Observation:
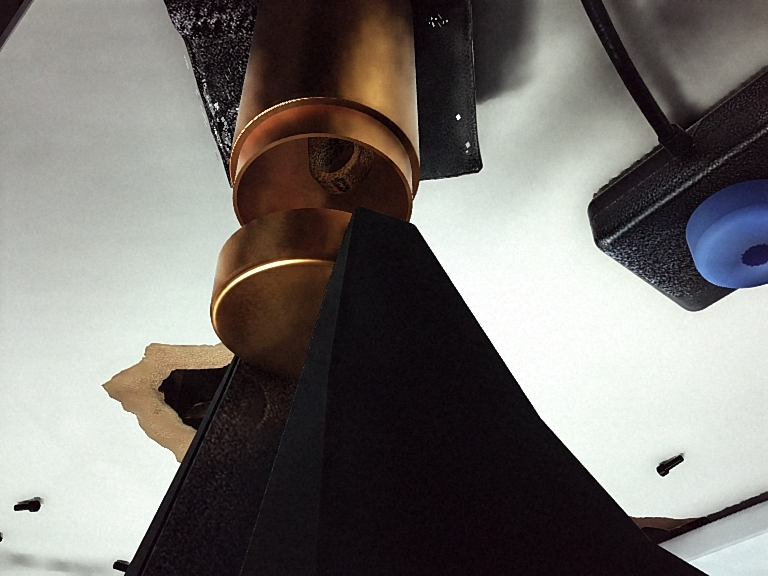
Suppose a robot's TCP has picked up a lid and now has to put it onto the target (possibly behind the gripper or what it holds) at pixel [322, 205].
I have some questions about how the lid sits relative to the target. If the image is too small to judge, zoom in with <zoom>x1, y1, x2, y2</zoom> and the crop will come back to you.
<zoom>180, 80, 570, 470</zoom>
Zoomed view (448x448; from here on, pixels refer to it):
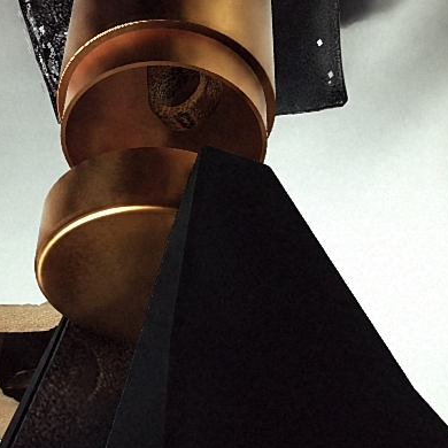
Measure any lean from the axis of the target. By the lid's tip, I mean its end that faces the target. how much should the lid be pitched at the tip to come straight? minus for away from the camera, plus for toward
-3.9°
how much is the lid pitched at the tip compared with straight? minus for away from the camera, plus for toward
+3.9°
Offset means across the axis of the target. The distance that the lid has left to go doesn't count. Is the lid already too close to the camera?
No
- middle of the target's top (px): [164, 144]
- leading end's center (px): [158, 225]
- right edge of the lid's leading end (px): [272, 232]
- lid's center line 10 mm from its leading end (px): [155, 281]
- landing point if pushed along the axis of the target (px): [161, 176]
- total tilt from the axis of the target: 3.9 deg
